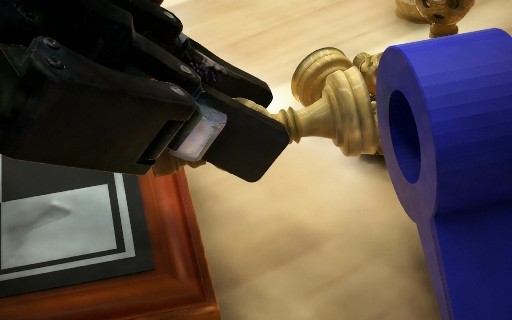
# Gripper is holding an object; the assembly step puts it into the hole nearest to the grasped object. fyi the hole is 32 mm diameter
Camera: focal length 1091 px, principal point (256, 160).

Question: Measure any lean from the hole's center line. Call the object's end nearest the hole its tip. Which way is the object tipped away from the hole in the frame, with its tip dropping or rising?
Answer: rising
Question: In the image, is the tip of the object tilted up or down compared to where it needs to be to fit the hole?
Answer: up
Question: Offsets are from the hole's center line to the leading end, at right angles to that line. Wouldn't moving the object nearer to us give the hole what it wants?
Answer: Yes
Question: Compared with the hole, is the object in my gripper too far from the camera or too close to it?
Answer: It's too far from the camera.
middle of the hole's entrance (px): (404, 136)
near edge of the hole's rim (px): (418, 135)
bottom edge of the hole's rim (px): (412, 184)
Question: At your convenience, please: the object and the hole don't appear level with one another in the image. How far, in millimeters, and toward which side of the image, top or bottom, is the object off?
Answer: Toward the top, 11.4 mm
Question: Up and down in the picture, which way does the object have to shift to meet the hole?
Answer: Down
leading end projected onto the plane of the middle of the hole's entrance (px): (387, 105)
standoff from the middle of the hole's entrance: 8.8 mm
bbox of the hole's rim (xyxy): [388, 89, 420, 184]
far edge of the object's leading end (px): (354, 112)
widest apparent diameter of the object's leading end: 90 px
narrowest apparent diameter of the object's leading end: 18 px
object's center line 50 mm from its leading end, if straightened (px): (221, 136)
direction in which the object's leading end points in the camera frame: [0.97, -0.22, 0.09]
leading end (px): (363, 110)
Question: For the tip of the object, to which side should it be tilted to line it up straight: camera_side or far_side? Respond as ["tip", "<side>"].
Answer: ["tip", "far_side"]
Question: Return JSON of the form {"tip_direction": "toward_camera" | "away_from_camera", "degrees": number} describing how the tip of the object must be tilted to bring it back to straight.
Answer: {"tip_direction": "away_from_camera", "degrees": 3}
